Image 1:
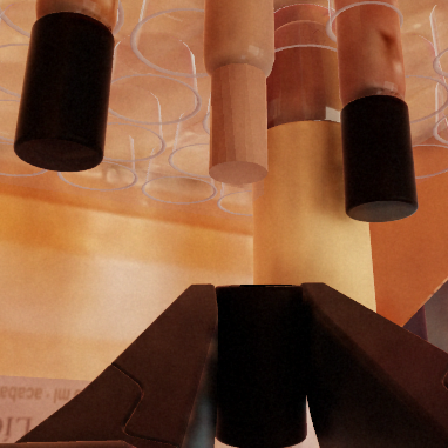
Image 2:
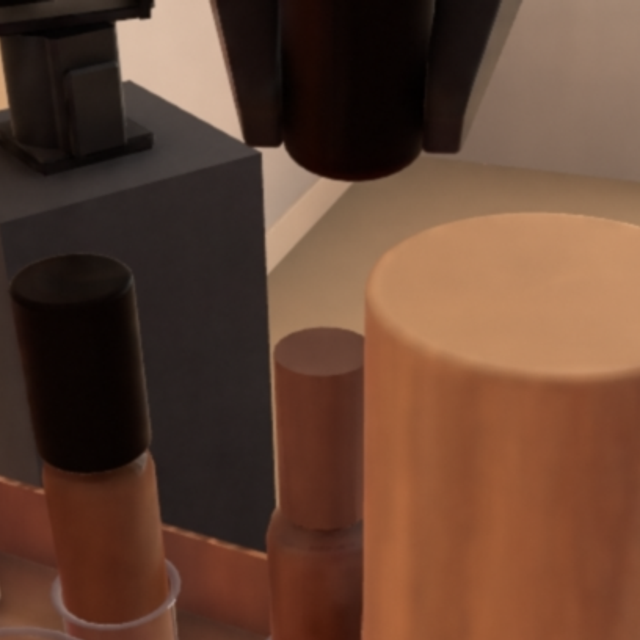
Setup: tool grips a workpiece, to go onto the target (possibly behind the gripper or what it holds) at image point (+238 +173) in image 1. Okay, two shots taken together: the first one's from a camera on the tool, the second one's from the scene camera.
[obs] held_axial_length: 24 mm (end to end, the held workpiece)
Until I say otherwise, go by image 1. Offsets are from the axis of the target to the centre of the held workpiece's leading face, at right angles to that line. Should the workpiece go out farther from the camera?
Yes
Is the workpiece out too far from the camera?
No
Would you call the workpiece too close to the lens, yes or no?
Yes
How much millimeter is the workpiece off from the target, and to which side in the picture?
3 mm to the right
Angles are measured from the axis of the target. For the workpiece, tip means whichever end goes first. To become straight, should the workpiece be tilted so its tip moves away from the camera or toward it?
It should be tilted so its tip moves away from the camera.
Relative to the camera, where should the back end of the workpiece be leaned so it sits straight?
Toward the camera
